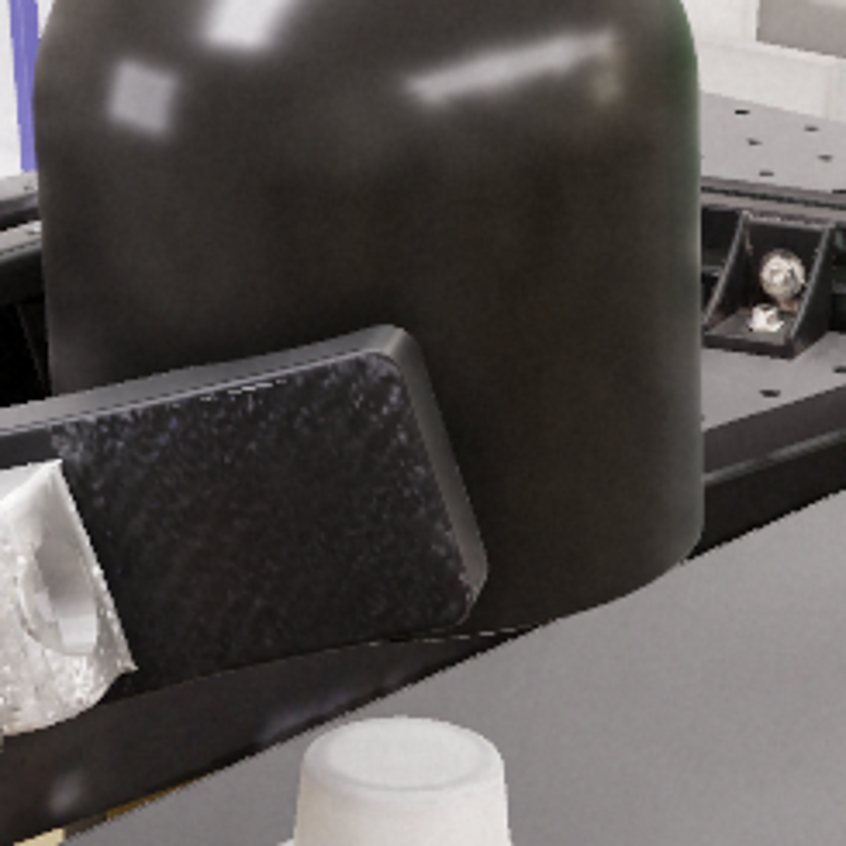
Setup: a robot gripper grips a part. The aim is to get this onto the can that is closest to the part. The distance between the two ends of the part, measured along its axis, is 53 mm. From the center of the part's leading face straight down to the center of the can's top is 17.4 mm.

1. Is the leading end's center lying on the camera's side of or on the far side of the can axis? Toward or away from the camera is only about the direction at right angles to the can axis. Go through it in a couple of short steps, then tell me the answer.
Leading end at (381, 525), can at (403, 753)
Gap along the axis ≈ 17.4 mm
Pushed straight on, it lands at (378, 718)
Its miss has a component of 34.2 px away from the camera
Scale that way ≈ 4.88 px/mm
Offset = 34.2 / 4.88 = 7.0 mm
=> far side
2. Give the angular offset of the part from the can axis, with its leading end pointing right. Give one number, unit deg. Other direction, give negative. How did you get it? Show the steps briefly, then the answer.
Leading end at (381, 525)
30 mm back along its center line: (368, 164)
If it were straight, that would be at (387, 165)
The difference has a component of 19.2 px left
At about 12.74 px/mm, that's 19.2 / 12.74 = 1.5 mm
Its rear end leans asin(1.5 / 30) = 3° that way, so its leading end points right
=> +3
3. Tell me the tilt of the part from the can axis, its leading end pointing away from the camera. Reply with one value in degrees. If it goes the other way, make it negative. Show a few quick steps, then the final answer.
If it were straight, the part would be seen about 69° from end-on
It's seen about 70° from end-on
Its rear end leans 70 - 69 = 1° away from the camera, so its leading end points towards the camera
=> -1
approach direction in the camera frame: [-0.01, 0.89, 0.45]
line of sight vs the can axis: 66°
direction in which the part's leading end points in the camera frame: [0.04, 0.90, 0.44]
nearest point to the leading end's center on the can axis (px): (407, 556)
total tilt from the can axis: 3°
